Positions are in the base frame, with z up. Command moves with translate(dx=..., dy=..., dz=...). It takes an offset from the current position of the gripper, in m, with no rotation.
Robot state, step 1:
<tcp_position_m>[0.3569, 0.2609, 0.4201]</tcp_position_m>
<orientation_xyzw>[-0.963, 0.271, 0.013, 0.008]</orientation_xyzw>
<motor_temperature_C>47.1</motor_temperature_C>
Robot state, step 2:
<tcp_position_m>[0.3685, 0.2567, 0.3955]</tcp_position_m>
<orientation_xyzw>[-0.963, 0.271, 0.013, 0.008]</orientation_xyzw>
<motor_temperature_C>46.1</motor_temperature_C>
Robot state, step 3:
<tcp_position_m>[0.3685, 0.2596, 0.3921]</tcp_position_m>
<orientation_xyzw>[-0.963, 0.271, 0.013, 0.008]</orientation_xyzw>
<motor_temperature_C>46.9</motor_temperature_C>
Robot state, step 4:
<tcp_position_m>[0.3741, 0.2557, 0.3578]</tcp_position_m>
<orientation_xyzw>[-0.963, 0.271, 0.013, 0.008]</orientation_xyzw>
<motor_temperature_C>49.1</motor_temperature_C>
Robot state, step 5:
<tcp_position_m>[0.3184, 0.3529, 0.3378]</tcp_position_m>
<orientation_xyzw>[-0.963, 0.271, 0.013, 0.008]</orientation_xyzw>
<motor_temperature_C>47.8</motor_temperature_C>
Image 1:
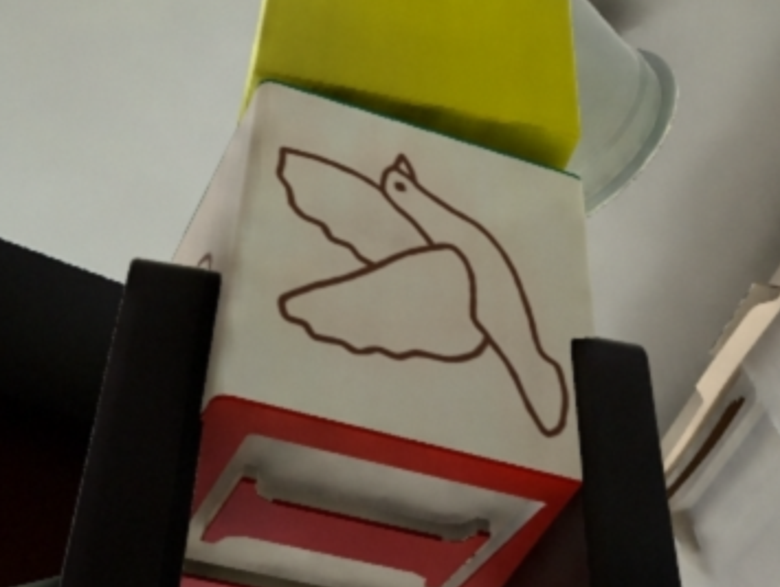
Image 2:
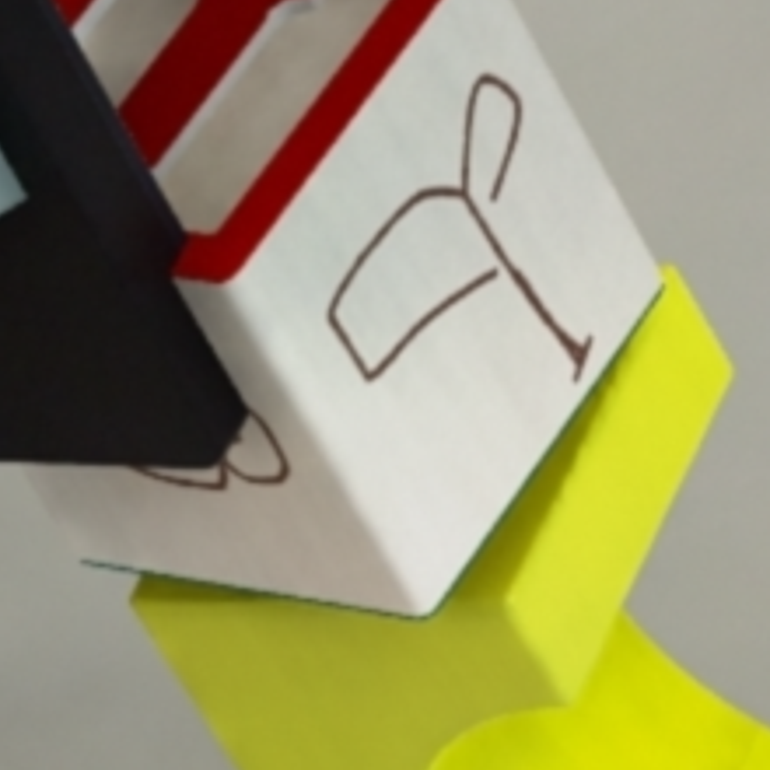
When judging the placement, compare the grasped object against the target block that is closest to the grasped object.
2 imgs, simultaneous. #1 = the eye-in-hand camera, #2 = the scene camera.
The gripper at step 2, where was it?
[0.3685, 0.2567, 0.3955]
